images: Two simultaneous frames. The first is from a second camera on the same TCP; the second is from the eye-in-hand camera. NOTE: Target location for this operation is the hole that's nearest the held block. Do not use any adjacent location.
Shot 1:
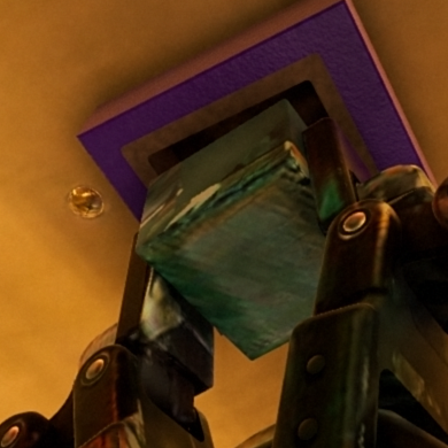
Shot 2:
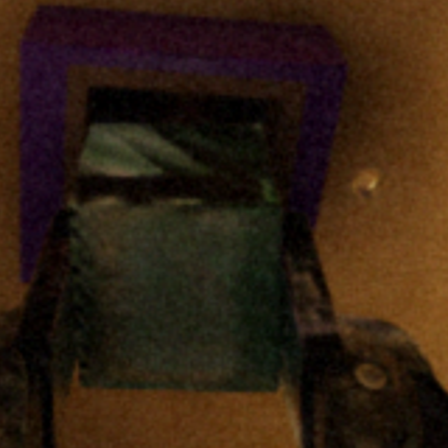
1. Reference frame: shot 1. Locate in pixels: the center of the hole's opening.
(272, 197)
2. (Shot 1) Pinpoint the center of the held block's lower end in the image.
(265, 199)
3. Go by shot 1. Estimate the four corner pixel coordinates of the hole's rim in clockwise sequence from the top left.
(145, 157), (308, 77), (391, 235), (242, 298)
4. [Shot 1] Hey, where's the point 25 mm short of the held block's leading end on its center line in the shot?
(269, 264)
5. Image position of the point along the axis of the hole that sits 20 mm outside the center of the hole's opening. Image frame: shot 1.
(268, 239)
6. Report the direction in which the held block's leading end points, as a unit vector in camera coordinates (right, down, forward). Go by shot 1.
[-0.09, -0.58, 0.81]
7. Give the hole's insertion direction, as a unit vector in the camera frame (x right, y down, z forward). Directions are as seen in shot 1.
[0.00, -0.51, 0.86]
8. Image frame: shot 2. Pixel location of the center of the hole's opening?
(178, 180)
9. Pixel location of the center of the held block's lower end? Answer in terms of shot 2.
(178, 204)
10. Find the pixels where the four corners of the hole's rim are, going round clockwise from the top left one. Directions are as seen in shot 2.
(87, 84), (287, 100), (258, 264), (79, 251)
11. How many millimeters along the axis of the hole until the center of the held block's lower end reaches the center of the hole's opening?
5.1 mm
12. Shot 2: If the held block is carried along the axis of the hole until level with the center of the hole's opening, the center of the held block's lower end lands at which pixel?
(178, 189)
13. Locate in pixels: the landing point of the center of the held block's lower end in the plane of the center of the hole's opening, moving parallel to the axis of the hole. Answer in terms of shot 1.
(266, 189)
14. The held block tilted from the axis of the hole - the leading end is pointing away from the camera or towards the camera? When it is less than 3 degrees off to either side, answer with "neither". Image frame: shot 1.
Towards
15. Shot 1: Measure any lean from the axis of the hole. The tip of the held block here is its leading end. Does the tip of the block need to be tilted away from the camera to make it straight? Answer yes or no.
yes
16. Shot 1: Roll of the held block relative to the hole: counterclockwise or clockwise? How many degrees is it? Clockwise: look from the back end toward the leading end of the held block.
Counterclockwise, 6 degrees
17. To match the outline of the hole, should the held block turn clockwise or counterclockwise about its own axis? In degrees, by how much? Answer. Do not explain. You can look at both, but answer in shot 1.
Clockwise, 6 degrees
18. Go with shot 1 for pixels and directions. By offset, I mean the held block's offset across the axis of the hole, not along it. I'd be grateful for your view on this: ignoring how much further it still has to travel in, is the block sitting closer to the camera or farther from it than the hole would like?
closer
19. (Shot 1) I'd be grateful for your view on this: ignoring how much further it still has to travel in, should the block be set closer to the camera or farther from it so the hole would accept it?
farther
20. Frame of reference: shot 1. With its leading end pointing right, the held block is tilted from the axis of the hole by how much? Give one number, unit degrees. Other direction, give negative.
-5
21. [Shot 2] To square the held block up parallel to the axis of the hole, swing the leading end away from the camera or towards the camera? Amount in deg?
Towards, 7 degrees
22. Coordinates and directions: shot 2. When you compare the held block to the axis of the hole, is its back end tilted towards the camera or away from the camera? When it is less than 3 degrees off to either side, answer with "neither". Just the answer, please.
Towards
